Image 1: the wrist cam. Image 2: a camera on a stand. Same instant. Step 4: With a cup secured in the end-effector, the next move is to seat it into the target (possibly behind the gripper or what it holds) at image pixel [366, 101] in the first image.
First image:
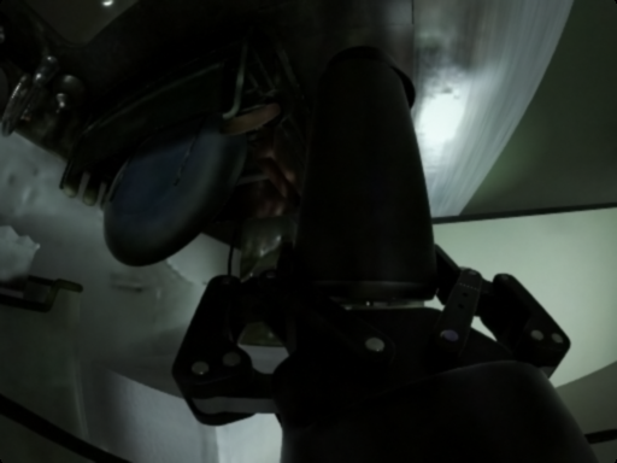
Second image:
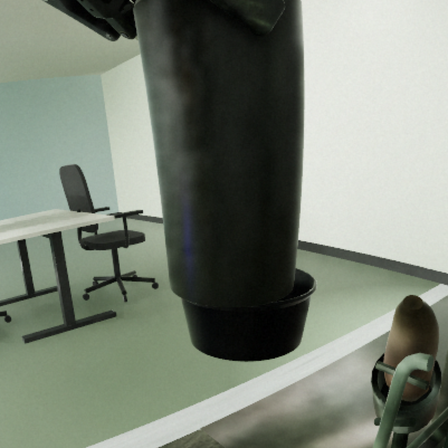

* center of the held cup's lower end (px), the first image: (360, 92)
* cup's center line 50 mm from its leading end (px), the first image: (363, 139)
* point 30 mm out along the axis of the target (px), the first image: (371, 127)
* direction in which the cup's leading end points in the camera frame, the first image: [0.06, -0.96, 0.29]
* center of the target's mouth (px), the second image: (245, 281)
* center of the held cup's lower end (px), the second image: (231, 282)
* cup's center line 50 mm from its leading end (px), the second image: (229, 194)
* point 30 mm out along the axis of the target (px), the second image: (243, 231)
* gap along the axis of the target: 3.3 mm
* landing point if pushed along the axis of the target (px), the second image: (231, 288)
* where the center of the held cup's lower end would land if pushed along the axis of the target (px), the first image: (359, 89)
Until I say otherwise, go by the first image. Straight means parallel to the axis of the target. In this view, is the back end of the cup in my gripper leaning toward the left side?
Yes
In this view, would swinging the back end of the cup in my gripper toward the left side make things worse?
Yes
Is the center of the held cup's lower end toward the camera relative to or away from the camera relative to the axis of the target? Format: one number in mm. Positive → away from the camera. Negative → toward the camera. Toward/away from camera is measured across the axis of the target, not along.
-15.0
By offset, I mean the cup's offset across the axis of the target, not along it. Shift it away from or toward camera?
Away
